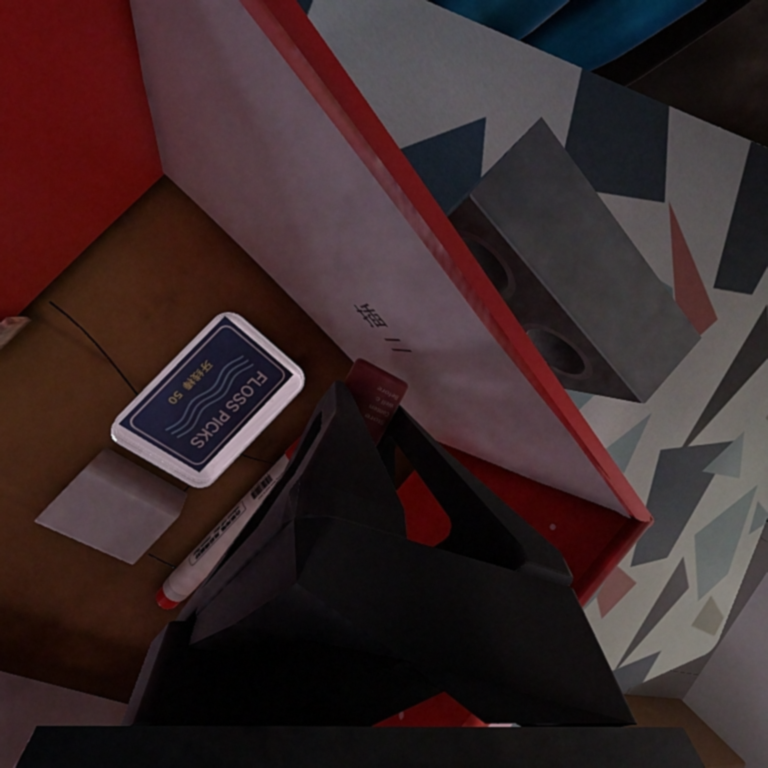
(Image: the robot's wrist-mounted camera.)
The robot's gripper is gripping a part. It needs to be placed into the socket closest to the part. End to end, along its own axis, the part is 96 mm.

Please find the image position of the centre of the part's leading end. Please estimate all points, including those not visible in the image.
(384, 370)

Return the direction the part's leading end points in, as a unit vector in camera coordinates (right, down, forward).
[0.48, -0.88, -0.05]

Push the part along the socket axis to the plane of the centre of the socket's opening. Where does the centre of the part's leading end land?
(478, 267)

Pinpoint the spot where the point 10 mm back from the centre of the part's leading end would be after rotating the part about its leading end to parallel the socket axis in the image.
(366, 389)

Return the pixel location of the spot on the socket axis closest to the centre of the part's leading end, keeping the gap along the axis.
(384, 369)

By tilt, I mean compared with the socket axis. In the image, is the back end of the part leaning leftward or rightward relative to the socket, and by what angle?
Rightward, 14°

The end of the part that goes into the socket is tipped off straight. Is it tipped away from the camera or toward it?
toward

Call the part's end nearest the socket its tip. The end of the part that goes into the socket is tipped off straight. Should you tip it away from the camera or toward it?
away
